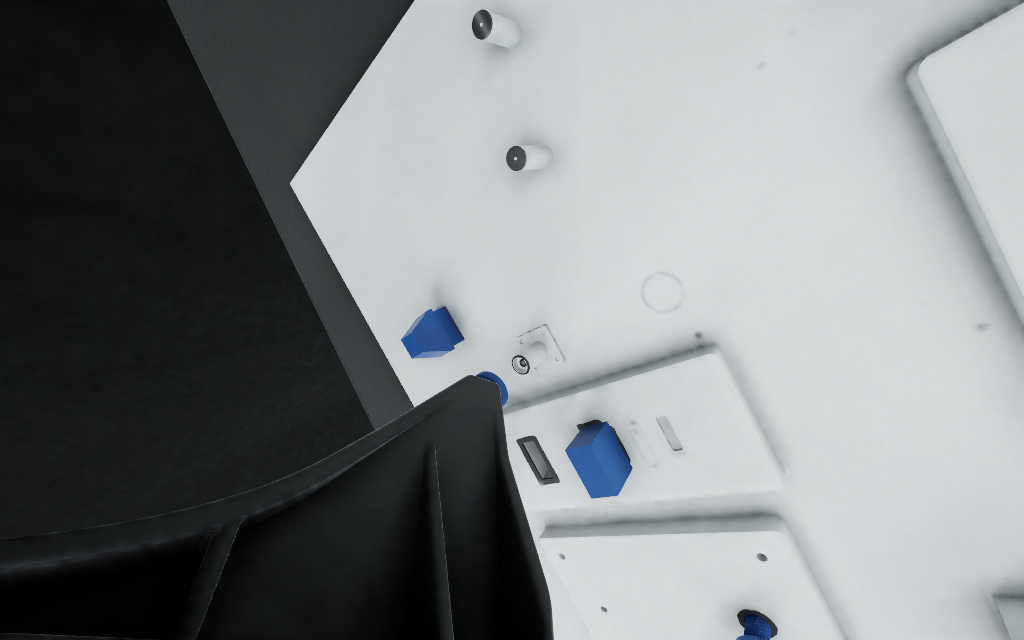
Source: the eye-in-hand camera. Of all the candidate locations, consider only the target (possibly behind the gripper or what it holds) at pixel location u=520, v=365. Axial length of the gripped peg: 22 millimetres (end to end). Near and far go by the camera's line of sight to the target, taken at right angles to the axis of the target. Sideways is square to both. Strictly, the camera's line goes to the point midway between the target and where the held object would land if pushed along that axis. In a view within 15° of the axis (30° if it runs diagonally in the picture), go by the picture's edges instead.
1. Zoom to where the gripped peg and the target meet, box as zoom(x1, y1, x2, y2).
zoom(440, 350, 540, 450)
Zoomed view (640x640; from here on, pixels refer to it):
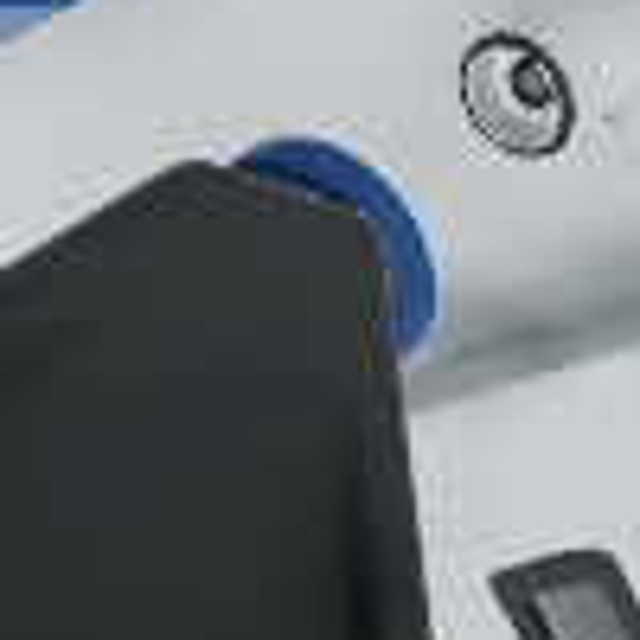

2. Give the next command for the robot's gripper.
It's lined up and straight, so push it straight on.

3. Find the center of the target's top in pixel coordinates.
x=512, y=99

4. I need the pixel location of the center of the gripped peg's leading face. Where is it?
x=329, y=251

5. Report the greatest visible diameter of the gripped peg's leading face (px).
263 px

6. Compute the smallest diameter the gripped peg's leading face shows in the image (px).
184 px

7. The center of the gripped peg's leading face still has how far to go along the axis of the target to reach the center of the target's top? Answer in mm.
20.2 mm

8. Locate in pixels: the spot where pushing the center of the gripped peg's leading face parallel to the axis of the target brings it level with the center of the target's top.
x=518, y=102
